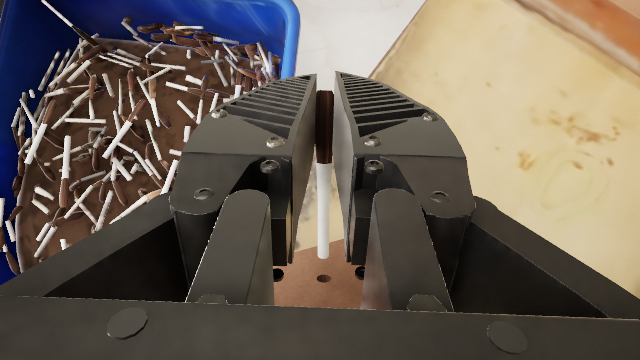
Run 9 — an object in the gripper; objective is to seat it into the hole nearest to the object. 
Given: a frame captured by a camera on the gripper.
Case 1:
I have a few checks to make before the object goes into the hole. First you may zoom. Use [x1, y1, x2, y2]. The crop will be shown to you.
[250, 150, 400, 300]
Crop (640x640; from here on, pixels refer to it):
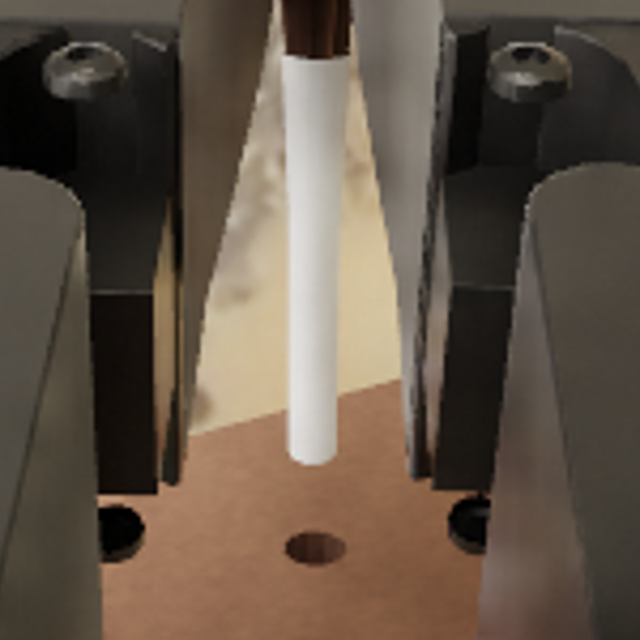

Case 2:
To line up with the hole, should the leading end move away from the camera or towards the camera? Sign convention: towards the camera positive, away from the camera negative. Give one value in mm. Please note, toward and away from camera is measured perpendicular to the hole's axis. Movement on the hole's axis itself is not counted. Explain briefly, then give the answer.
Leading end at (312, 451), hole at (315, 548)
Gap along the axis ≈ 12.3 mm
Pushed straight in, it lands at (311, 562)
Its miss has a component of 13.9 px towards the camera
Scale that way ≈ 5.94 px/mm
Offset = 13.9 / 5.94 = 2.3 mm
So: -2.3

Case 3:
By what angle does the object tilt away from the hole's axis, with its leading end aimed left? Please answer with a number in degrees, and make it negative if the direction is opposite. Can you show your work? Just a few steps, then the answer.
Leading end at (312, 451)
30 mm back along its center line: (314, 160)
If it were straight, that would be at (315, 155)
The difference has a component of 0.2 px left
At about 11.31 px/mm, that's 0.2 / 11.31 = 0.0 mm
Its tail end leans asin(0.0 / 30) = 0° that way
So: 0

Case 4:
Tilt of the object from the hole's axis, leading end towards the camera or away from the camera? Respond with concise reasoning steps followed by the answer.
If it were straight, the object would be seen about 59° from end-on
It's seen about 57° from end-on
Its tail end leans 59 - 57 = 2° towards the camera, so its leading end points away from the camera
So: Away
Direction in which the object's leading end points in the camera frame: [0.00, 0.93, 0.37]
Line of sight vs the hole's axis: 56°
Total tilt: 2°
